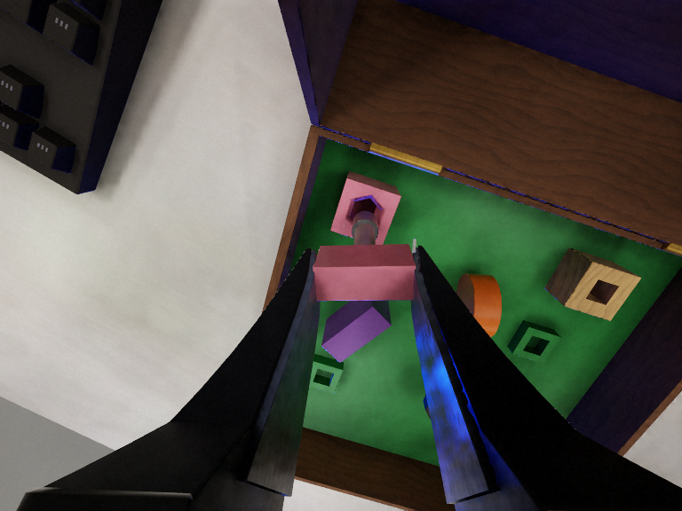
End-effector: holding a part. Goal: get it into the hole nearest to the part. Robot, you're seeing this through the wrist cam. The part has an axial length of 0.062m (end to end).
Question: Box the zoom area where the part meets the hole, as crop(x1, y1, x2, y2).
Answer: crop(320, 150, 420, 250)
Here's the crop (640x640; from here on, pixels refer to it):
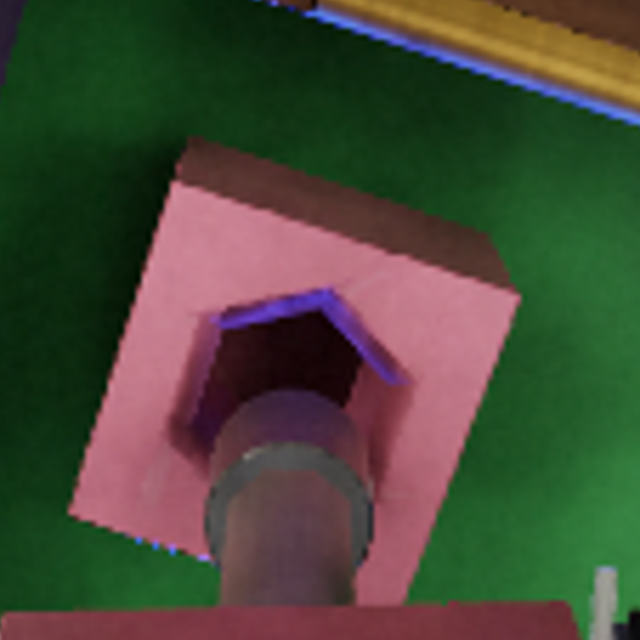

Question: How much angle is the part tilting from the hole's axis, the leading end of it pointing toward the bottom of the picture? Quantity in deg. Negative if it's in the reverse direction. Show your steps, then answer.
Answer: Leading end at (289, 464)
30 mm back along its center line: (287, 611)
If it were straight, that would be at (290, 598)
The difference has a component of 12.7 px toward the bottom of the picture
At about 15.8 px/mm, that's 12.7 / 15.8 = 0.8 mm
Its rear end leans asin(0.8 / 30) = 2° that way, so its leading end points toward the top of the picture
Answer: -2

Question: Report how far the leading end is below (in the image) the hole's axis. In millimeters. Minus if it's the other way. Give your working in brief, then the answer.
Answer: Leading end at (289, 464), hole at (288, 409)
Gap along the axis ≈ 1.0 mm
Pushed straight in, it lands at (289, 460)
Its miss has a component of 51.0 px toward the bottom of the picture
Scale that way ≈ 13.36 px/mm
Offset = 51.0 / 13.36 = 3.8 mm
Answer: 3.8

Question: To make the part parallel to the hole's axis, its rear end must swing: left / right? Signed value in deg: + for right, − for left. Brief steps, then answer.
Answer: Leading end at (289, 464)
30 mm back along its center line: (287, 611)
If it were straight, that would be at (290, 598)
The difference has a component of 2.6 px left
At about 16.75 px/mm, that's 2.6 / 16.75 = 0.2 mm
Its rear end leans asin(0.2 / 30) = 0° that way
Answer: 0
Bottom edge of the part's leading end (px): (287, 538)
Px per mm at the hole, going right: 13.8
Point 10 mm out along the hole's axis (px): (288, 445)
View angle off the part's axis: 17 deg
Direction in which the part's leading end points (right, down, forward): [0.07, -0.38, 0.92]
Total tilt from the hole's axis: 2 deg
